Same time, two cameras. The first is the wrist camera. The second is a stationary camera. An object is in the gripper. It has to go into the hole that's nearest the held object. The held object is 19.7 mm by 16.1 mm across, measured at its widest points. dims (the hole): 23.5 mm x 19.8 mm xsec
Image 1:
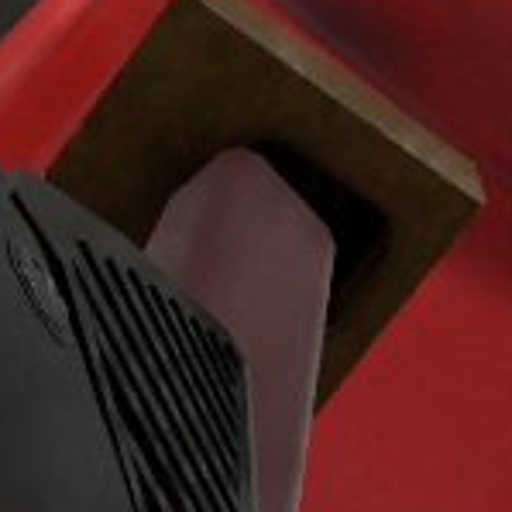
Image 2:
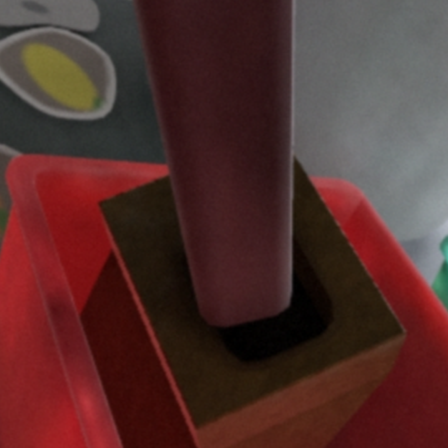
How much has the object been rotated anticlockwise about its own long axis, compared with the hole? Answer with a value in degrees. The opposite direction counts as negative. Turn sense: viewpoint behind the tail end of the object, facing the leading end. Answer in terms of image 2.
-11
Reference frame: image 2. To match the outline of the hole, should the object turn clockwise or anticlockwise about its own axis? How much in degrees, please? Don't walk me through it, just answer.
anticlockwise, 11°
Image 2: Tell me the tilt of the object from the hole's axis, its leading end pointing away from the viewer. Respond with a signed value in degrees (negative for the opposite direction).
-2
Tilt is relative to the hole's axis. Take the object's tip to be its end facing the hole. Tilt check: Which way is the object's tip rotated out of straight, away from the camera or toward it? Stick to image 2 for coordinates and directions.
The tip is rotated 2° toward the camera.
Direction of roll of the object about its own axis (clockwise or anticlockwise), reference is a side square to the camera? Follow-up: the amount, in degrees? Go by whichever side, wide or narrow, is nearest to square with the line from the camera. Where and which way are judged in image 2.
anticlockwise, 8°
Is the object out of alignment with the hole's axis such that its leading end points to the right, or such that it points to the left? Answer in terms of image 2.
right
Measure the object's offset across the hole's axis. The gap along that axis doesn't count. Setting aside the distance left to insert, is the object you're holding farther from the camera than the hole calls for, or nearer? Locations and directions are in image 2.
Farther
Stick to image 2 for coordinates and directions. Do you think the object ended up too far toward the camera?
No
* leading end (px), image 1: [248, 231]
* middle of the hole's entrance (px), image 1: [288, 237]
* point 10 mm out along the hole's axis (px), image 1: [286, 262]
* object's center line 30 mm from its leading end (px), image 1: [222, 313]
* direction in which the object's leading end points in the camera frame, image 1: [0.07, -0.22, 0.97]
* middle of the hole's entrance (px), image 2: [260, 288]
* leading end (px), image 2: [237, 270]
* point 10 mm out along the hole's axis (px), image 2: [261, 262]
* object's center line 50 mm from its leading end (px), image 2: [216, 78]
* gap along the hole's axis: 0 mm
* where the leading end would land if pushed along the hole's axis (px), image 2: [237, 272]
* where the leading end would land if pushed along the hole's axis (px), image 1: [248, 230]
